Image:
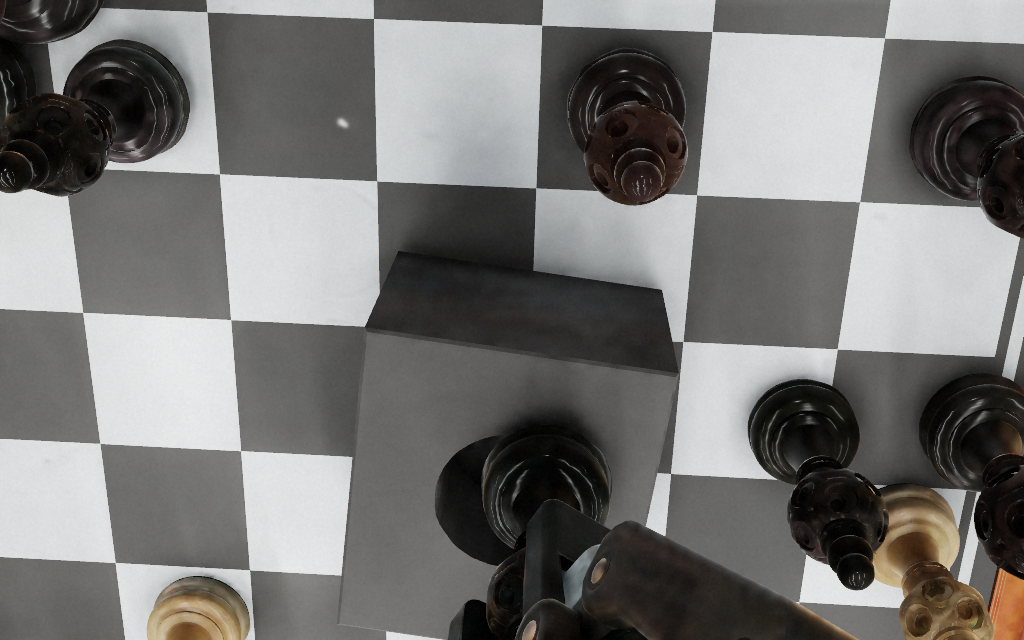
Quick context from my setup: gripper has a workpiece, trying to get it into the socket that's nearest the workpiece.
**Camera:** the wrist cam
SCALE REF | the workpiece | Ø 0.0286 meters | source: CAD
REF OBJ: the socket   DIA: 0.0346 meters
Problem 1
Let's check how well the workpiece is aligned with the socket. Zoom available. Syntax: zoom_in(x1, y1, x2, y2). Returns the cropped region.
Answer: zoom_in(330, 230, 740, 640)
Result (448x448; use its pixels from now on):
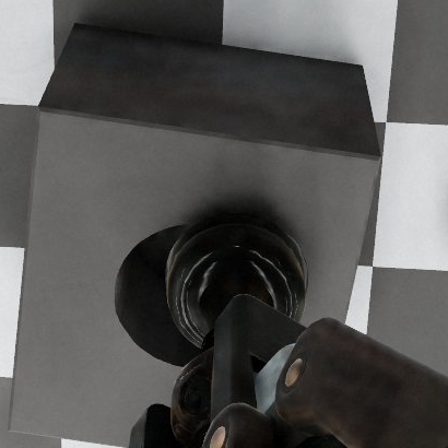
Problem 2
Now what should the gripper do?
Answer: Shift the workpiece 0.0076 m to the left and 0.0085 m away from the viewer. Then slide it straight in.
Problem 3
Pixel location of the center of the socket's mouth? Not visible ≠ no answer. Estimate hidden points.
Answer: (198, 298)
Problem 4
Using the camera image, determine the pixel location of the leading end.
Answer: (237, 274)
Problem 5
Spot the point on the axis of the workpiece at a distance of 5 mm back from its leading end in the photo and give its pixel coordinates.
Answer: (236, 288)
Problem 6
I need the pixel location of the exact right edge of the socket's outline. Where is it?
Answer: (283, 304)
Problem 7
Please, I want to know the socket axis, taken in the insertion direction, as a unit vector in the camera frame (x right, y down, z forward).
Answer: [0.05, -0.38, 0.92]
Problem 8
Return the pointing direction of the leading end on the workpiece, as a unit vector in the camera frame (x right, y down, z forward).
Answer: [0.06, -0.38, 0.92]
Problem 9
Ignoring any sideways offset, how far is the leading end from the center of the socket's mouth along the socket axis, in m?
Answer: 0.0037 m
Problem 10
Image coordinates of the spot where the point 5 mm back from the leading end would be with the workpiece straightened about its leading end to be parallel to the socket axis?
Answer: (236, 288)
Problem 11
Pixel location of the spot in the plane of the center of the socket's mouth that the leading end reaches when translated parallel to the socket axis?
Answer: (237, 265)
